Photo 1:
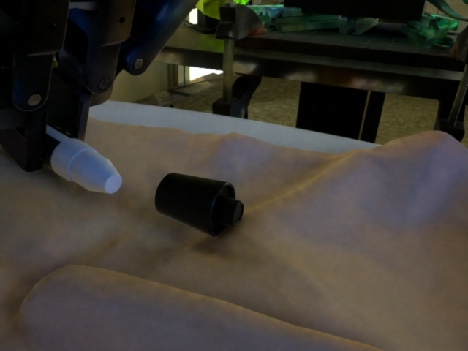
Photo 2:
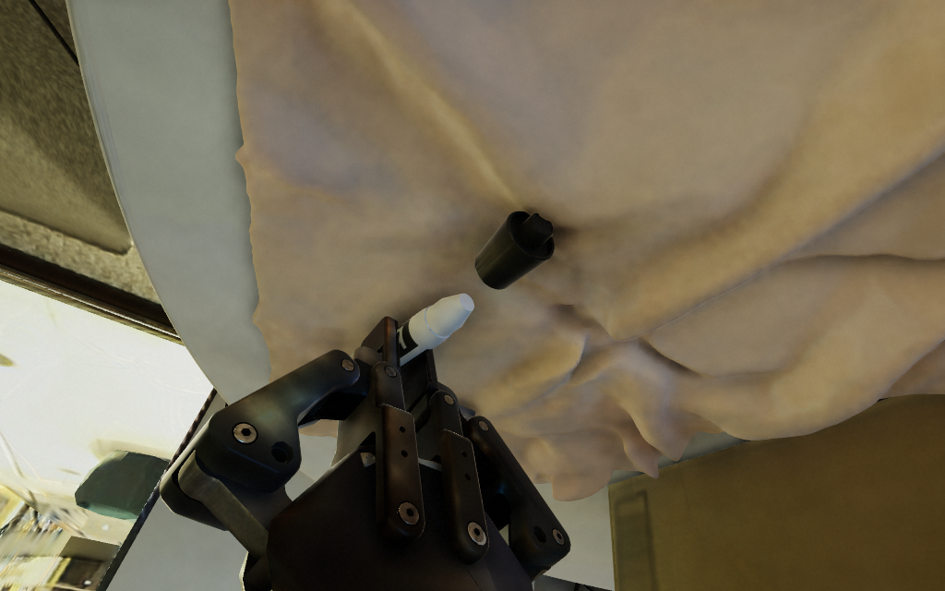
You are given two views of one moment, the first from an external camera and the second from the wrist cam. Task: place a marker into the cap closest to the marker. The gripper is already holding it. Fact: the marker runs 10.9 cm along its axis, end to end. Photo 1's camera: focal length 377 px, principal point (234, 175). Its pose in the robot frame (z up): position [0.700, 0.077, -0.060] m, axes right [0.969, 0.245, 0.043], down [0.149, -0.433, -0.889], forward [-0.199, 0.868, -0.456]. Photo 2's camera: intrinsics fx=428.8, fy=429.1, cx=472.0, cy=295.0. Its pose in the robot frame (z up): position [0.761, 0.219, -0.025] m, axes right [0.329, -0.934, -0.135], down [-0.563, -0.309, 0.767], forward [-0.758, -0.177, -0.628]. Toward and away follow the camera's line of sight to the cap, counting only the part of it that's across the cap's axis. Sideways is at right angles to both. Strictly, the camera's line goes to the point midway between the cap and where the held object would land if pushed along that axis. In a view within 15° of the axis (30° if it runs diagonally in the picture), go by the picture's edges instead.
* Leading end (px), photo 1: (113, 184)
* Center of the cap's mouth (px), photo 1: (167, 193)
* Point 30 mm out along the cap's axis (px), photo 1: (105, 174)
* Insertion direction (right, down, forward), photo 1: [0.89, 0.23, -0.38]
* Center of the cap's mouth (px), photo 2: (492, 271)
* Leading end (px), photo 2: (466, 302)
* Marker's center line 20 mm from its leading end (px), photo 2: (436, 323)
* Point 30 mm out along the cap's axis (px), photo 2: (452, 308)
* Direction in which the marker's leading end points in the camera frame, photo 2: [0.67, -0.47, -0.57]
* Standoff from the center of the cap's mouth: 2.3 cm
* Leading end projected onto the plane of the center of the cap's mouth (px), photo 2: (499, 272)
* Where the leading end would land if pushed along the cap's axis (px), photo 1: (163, 199)

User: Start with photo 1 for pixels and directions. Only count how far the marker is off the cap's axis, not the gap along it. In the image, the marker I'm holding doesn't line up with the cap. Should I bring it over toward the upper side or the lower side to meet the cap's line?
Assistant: upper

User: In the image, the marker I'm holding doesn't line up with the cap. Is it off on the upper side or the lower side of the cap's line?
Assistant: lower

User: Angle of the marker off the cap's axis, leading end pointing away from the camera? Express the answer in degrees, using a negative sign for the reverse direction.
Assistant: -5

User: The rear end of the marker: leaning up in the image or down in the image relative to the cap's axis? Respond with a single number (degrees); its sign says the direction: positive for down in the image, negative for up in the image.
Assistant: -11

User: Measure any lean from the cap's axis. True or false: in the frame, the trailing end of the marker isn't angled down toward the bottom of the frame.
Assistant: True

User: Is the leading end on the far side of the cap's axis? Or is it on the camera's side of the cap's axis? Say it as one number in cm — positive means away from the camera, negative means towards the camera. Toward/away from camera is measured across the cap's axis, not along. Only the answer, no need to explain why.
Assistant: -0.2

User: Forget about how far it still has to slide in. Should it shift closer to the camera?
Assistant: No

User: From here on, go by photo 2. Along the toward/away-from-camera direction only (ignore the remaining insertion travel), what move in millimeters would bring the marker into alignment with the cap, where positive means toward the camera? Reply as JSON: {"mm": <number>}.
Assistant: {"mm": 2}

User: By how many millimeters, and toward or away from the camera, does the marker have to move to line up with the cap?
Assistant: 2 mm toward the camera.

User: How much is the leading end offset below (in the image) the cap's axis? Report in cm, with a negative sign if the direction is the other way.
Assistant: 0.2
